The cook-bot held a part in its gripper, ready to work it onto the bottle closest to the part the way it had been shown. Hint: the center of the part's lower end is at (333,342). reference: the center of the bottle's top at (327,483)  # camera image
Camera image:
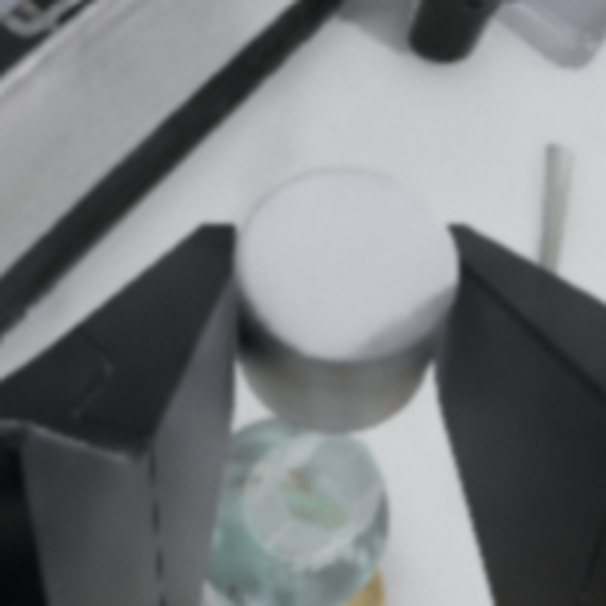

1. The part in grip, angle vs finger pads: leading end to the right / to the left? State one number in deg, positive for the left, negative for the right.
-1
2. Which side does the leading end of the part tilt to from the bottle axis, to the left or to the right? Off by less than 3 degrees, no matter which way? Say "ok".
right
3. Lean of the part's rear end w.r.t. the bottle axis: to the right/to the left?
left
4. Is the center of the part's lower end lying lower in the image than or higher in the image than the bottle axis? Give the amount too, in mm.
8.7 mm higher
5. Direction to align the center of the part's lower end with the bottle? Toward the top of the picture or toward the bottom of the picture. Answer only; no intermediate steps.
down
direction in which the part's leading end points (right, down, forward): [0.03, 0.54, 0.84]
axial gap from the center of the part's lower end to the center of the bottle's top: 34.4 mm
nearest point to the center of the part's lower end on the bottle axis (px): (390,414)
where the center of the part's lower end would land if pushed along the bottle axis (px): (284,426)
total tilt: 9 degrees
